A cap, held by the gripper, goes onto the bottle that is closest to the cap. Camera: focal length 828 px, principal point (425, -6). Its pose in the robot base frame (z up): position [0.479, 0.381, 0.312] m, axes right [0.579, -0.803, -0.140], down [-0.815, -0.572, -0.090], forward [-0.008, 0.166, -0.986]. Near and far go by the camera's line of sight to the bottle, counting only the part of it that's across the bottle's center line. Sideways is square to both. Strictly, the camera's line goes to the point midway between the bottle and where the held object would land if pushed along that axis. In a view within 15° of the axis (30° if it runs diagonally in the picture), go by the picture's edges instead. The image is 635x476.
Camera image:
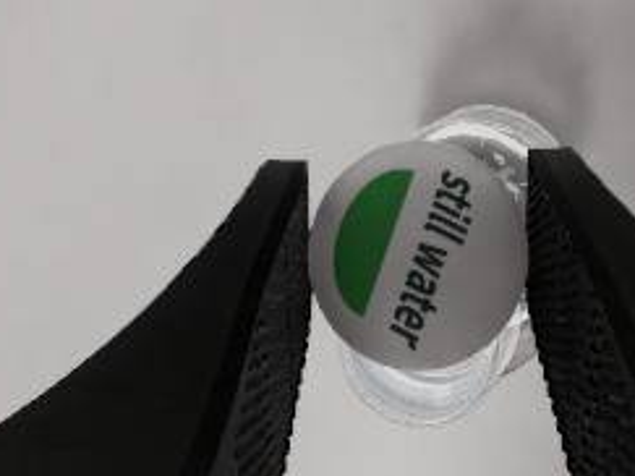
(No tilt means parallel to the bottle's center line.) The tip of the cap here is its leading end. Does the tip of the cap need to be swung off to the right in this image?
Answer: Yes.
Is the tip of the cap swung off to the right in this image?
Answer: No.
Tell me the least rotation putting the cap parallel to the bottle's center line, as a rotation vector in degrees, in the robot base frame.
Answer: [-4, -9, 0]
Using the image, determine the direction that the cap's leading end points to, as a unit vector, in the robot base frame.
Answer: [-0.16, 0.06, -0.99]
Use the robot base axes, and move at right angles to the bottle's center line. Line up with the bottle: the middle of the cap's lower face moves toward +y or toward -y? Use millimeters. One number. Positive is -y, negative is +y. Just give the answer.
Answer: 8.9
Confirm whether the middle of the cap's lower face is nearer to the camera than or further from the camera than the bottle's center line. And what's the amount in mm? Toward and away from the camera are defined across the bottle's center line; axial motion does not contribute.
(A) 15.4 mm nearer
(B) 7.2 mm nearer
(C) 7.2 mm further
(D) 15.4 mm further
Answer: A
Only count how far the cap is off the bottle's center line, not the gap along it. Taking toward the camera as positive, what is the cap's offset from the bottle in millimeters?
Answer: 15.4 mm
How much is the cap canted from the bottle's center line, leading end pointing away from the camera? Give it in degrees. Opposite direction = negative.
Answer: 9
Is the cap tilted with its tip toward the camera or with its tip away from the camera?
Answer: It's tilted 9° with its tip away from the camera.
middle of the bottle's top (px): (416, 345)
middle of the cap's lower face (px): (418, 244)
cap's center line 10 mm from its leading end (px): (418, 252)
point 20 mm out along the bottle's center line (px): (393, 394)
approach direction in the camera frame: [0.14, 0.09, 0.99]
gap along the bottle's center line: 6.5 mm
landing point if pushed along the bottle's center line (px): (424, 236)
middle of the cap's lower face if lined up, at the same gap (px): (409, 360)
